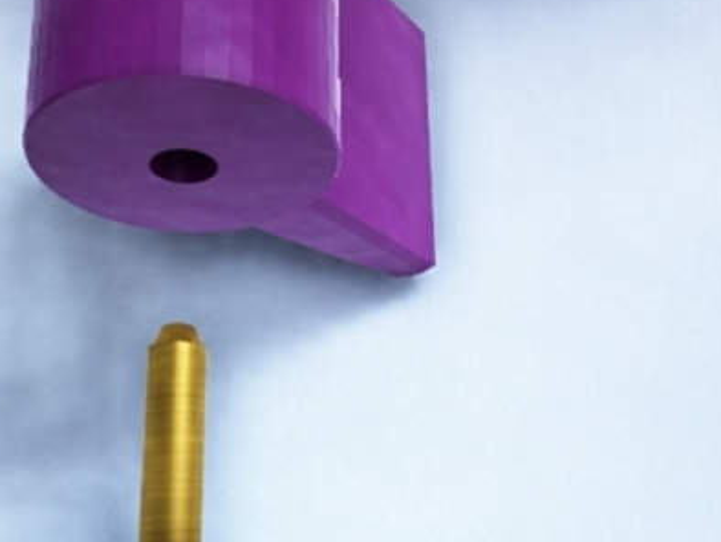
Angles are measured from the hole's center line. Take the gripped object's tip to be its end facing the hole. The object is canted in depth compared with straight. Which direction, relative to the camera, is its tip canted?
Away from the camera

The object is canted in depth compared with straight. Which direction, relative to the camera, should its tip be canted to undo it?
Toward the camera

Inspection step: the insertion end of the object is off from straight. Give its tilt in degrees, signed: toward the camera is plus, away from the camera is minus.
-2°

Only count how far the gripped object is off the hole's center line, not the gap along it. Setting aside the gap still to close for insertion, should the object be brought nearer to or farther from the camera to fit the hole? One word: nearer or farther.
nearer

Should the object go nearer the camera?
Yes

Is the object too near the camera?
No
